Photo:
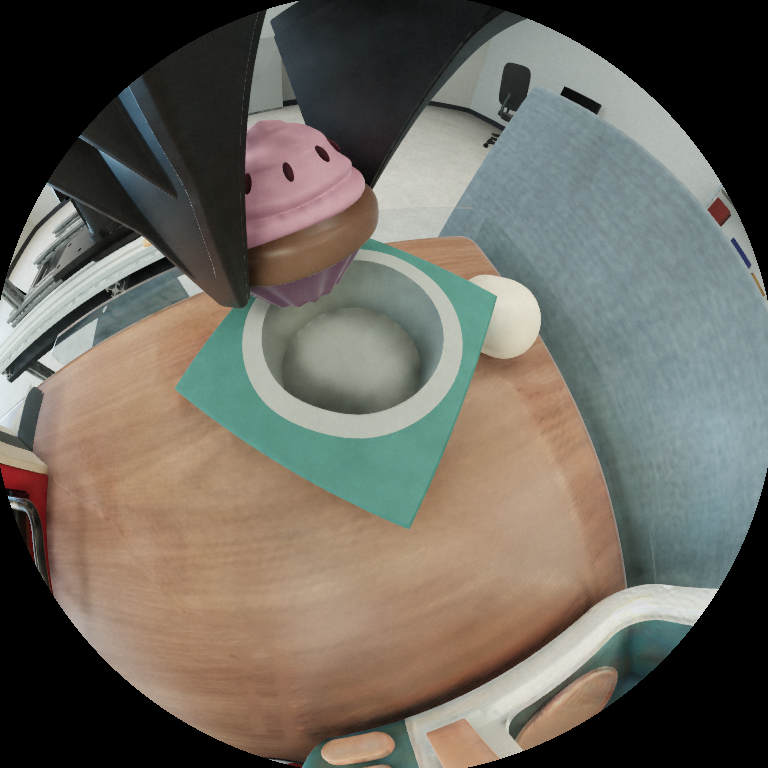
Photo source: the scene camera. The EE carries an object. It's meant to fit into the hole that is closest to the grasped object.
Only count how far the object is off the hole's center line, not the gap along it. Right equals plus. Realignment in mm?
15.0 mm

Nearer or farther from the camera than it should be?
farther

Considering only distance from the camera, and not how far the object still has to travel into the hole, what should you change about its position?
Move it closer to the camera

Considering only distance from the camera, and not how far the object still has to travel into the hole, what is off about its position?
It is too far from the camera

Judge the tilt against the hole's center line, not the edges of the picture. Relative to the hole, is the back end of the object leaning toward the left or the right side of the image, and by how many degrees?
Toward the left side, 6 degrees

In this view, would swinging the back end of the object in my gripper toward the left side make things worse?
Yes

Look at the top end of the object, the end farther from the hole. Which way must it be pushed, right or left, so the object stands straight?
Right

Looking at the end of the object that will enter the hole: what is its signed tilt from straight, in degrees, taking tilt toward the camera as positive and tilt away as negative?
7°

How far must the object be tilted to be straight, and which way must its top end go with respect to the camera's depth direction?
7 degrees, top end toward the camera

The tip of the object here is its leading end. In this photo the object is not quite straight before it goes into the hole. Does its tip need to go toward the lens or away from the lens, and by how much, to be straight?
Away from the lens, 7°
